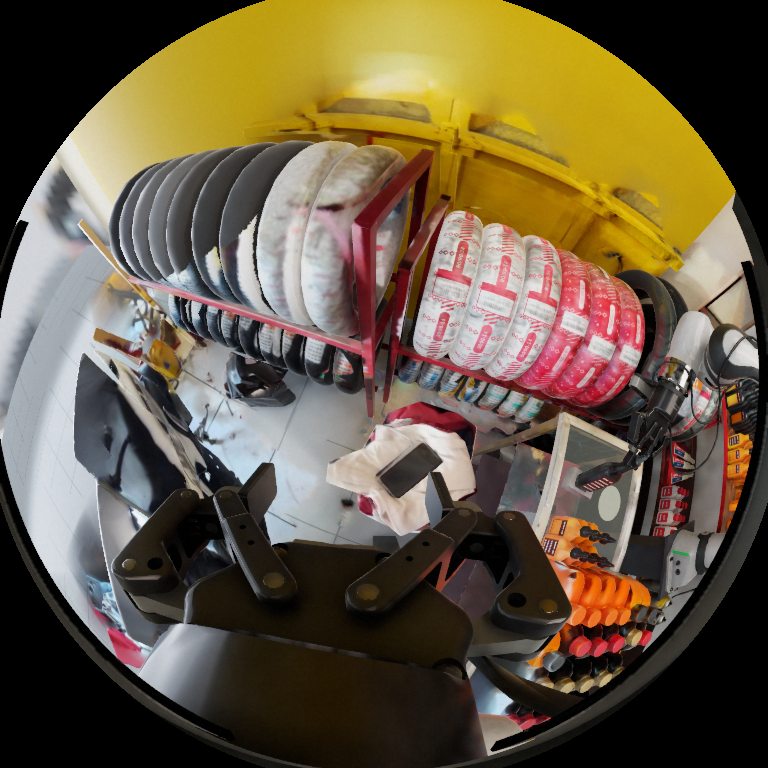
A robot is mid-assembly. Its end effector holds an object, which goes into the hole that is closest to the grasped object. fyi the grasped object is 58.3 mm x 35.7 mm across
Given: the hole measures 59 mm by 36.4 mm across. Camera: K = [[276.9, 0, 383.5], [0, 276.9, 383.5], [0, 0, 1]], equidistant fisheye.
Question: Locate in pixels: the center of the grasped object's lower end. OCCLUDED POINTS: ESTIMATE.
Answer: (584, 483)
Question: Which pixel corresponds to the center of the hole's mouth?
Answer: (583, 483)
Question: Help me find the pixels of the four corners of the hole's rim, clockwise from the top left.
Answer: (578, 471), (592, 481), (588, 494), (573, 485)
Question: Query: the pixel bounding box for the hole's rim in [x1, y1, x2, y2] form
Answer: [573, 471, 592, 494]
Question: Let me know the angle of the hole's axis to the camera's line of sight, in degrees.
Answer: 42 degrees
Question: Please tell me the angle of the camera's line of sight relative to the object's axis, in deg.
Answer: 49 degrees
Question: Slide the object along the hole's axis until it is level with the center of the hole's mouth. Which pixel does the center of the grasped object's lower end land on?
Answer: (583, 483)
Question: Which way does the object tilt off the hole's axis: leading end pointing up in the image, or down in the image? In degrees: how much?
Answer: Down, 11 degrees
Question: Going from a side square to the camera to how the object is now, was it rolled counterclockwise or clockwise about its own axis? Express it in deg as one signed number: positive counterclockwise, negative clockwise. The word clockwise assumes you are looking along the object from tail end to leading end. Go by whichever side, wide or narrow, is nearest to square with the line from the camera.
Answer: -35
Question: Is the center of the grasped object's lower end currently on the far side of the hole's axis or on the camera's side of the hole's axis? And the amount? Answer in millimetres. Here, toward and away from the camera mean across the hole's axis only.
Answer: Unclear from this view: somewhere between 8 mm to the camera's side and 7 mm to the far side. A closer look or another angle would help.
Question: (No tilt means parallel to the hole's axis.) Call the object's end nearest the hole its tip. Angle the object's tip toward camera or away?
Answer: away
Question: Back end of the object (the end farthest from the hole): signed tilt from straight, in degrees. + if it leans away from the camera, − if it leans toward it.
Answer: 6°
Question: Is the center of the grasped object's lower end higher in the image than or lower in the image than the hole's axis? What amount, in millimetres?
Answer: Unclear from this view: somewhere between 6 mm higher and 5 mm lower. I'd look again from closer, or from another side.
